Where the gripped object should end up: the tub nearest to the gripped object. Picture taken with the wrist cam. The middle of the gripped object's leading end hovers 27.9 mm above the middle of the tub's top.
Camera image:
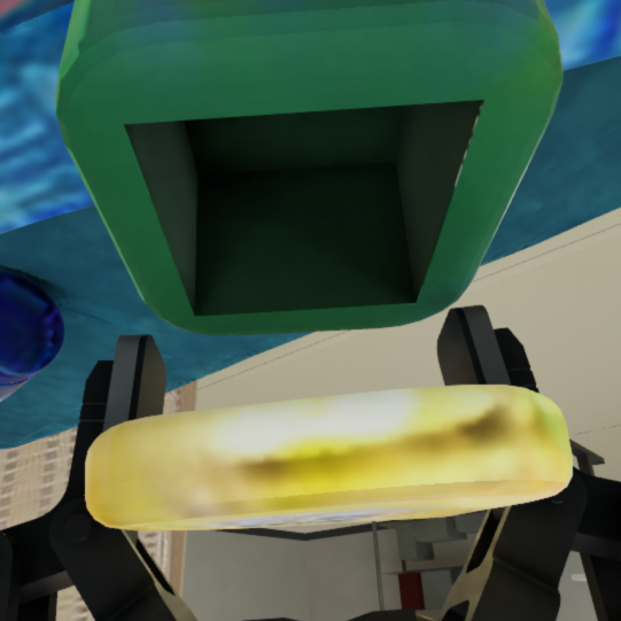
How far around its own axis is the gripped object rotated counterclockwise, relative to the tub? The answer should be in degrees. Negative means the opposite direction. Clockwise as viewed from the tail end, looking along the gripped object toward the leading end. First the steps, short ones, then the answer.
Across its leading end, its midline runs from (140, 449) to (487, 430)
Matched to the tub, that would run from (140, 449) to (488, 429)
So it's rolled about 0°
=> 0
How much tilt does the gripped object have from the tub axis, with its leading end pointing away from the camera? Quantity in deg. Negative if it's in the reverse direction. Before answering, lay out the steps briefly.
Leading end at (313, 439)
10 mm back along its center line: (316, 490)
If it were straight, that would be at (316, 489)
The difference has a component of 1.2 px away from the camera
At about 1.04 px/mm, that's 1.2 / 1.04 = 1.2 mm
Its tail end leans asin(1.2 / 10) = 7° that way, so its leading end points toward the camera
=> -7
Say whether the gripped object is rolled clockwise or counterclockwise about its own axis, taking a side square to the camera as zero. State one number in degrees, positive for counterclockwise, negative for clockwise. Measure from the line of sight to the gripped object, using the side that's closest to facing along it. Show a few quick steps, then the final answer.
Across its leading end, its midline runs from (140, 449) to (487, 430)
Square to the camera, that would run from (141, 450) to (490, 428)
So it's rolled about 2° clockwise
=> -2
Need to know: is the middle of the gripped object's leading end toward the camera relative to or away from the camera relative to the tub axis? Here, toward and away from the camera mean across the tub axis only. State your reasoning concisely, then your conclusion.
Leading end at (313, 439), tub at (306, 242)
Gap along the axis ≈ 27.9 mm
Pushed straight on, it lands at (305, 315)
Its miss has a component of 72.2 px away from the camera
Scale that way ≈ 2.63 px/mm
Offset = 72.2 / 2.63 = 27.5 mm
=> Away
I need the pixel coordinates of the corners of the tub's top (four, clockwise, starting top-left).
(34, 74), (587, 39), (446, 329), (166, 343)
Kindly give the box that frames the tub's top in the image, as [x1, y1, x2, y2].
[34, 39, 587, 343]
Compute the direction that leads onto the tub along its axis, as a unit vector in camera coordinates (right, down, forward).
[-0.03, -0.92, 0.39]
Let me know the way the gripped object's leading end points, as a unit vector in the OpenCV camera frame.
[-0.05, -0.96, 0.28]
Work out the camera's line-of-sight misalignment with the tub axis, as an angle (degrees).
56°
